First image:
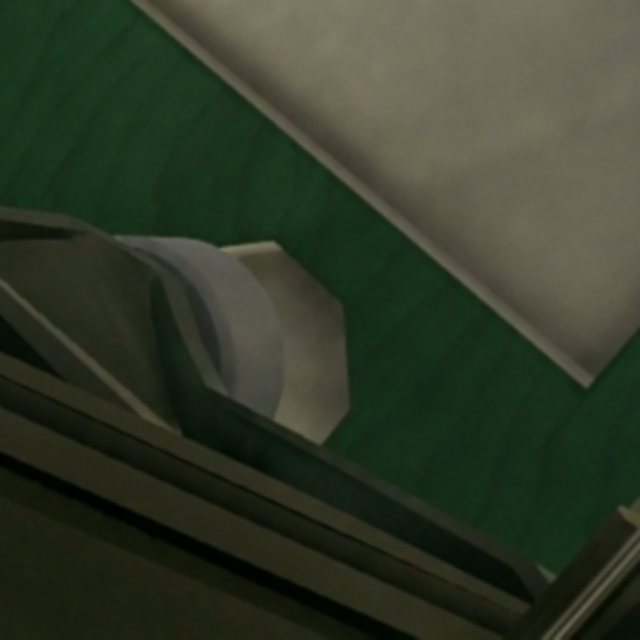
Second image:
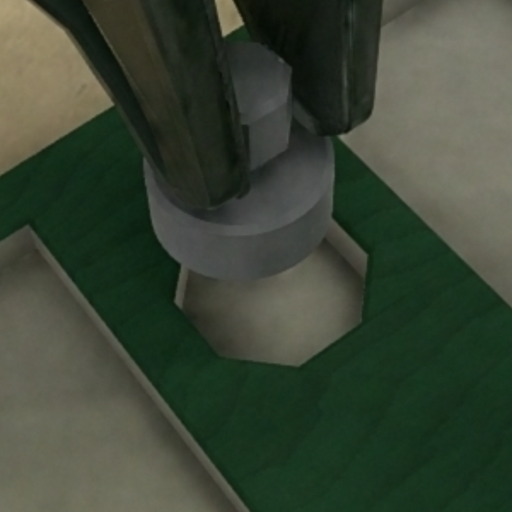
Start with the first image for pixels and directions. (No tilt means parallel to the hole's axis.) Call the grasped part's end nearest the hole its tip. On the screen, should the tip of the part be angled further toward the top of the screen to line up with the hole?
No
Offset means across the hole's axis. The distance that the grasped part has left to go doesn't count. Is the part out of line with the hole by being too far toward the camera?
Yes
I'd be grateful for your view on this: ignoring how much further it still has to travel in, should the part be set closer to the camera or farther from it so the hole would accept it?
farther
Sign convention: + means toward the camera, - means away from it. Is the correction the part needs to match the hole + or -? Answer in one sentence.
The correction is -.
